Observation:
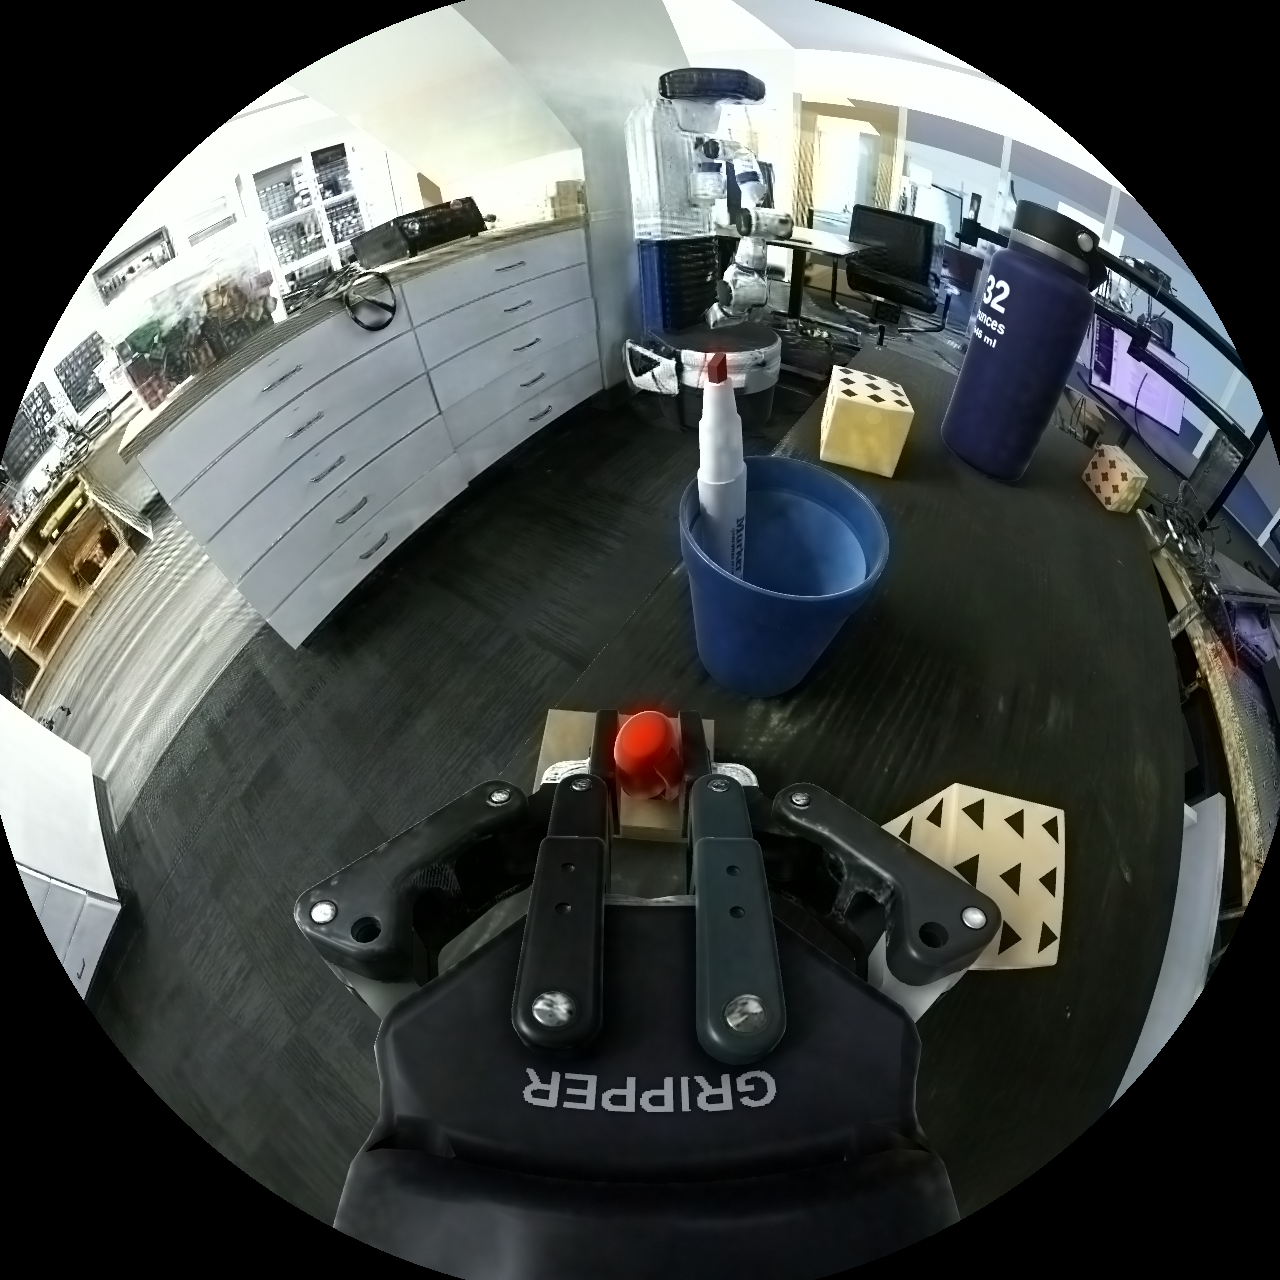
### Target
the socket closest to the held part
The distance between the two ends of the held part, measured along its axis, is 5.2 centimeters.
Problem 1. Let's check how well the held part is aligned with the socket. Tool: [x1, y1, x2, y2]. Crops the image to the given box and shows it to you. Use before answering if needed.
[530, 710, 730, 910]
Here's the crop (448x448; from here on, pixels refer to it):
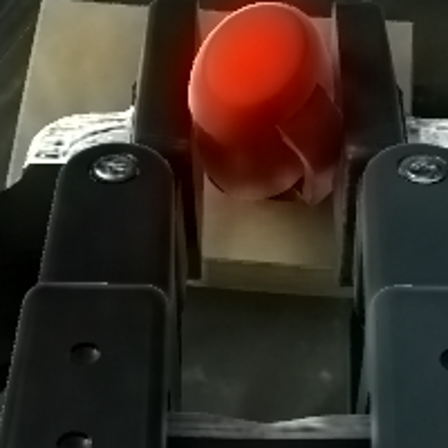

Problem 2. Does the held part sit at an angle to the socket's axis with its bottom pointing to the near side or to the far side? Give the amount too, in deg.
6 deg to the far side

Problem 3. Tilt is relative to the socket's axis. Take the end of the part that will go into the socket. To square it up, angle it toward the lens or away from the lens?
Toward the lens

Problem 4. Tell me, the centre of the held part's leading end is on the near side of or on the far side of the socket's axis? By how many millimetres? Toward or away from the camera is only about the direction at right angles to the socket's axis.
2 mm to the near side
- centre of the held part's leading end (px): (276, 147)
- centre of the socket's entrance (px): (274, 140)
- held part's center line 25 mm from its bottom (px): (271, 113)
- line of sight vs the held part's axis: 11 deg
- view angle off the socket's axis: 17 deg
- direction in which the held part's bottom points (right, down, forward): [0.05, 0.46, 0.89]
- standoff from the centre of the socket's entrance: 3 mm
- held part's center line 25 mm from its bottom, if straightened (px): (270, 94)
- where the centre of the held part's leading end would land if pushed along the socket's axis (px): (276, 152)
